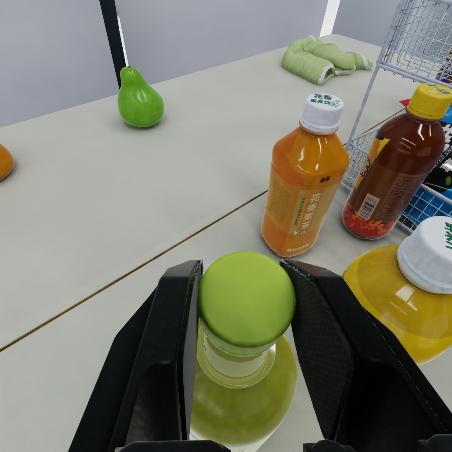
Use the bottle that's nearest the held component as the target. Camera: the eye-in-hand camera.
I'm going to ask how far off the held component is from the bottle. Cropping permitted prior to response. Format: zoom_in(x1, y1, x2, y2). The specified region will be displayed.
zoom_in(180, 260, 310, 390)
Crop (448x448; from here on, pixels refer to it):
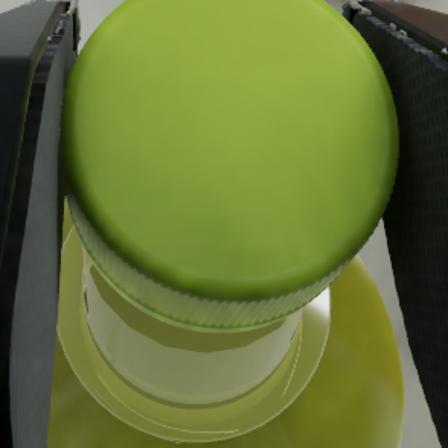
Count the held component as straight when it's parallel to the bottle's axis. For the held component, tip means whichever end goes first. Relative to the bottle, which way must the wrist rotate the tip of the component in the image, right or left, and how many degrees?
Right, 2 degrees
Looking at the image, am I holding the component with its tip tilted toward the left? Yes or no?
Yes
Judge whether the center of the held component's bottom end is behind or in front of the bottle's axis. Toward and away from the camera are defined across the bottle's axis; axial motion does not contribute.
behind
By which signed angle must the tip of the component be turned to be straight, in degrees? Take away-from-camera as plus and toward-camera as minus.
-11°
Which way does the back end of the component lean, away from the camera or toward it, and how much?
Toward the camera, 11 degrees.
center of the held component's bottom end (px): [215, 173]
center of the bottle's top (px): [201, 227]
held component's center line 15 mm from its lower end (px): [228, 127]
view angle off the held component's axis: 15°
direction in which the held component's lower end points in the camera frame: [-0.03, 0.51, 0.86]
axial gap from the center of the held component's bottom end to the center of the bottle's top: 5.8 mm
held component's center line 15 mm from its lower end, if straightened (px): [226, 95]
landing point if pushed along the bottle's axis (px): [211, 198]
